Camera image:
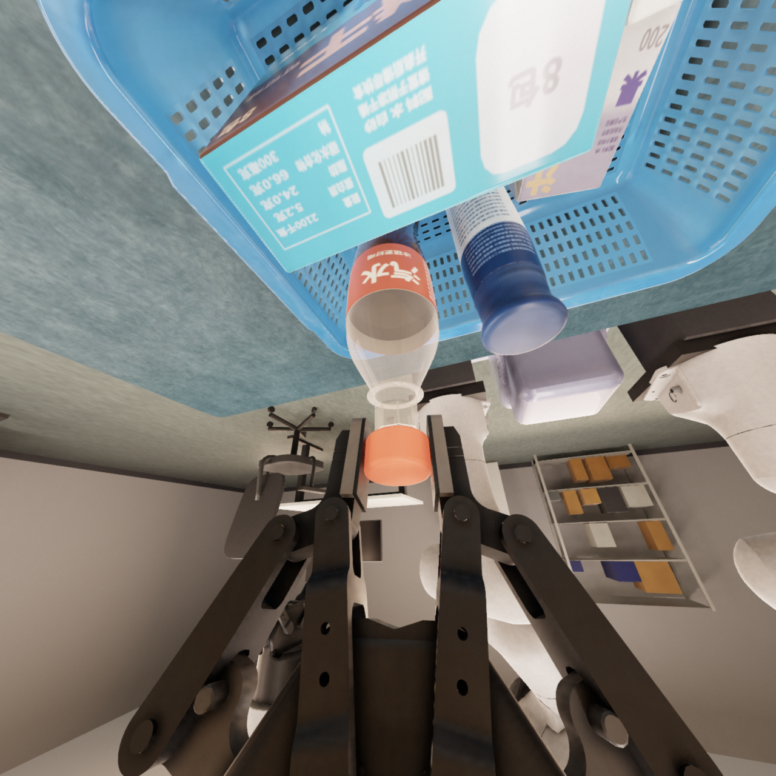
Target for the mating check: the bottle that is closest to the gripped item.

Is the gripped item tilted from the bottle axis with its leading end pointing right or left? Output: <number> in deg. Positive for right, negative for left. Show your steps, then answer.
Leading end at [397, 440]
10 mm back along its center line: [397, 460]
If it were straight, that would be at [398, 462]
The difference has a component of 0.5 px left
At about 2.23 px/mm, that's 0.5 / 2.23 = 0.2 mm
Its rear end leans asin(0.2 / 10) = 1° that way, so its leading end points right
Answer: 1
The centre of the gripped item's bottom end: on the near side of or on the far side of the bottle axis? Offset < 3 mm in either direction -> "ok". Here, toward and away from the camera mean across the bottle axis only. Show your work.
Leading end at [397, 440], bottle at [397, 431]
Gap along the axis ≈ 9.9 mm
Pushed straight on, it lands at [396, 421]
Its miss has a component of 10.6 px to the near side
Scale that way ≈ 0.71 px/mm
Offset = 10.6 / 0.71 = 14.9 mm
Answer: Near side
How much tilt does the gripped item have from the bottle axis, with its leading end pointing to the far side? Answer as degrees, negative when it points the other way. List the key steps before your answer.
If it were straight, the gripped item would be seen about 72° from end-on
It's seen about 61° from end-on
Its rear end leans 72 - 61 = 11° to the near side, so its leading end points to the far side
Answer: 11
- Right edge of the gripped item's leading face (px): [428, 439]
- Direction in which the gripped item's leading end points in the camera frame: [0.00, -0.76, 0.65]
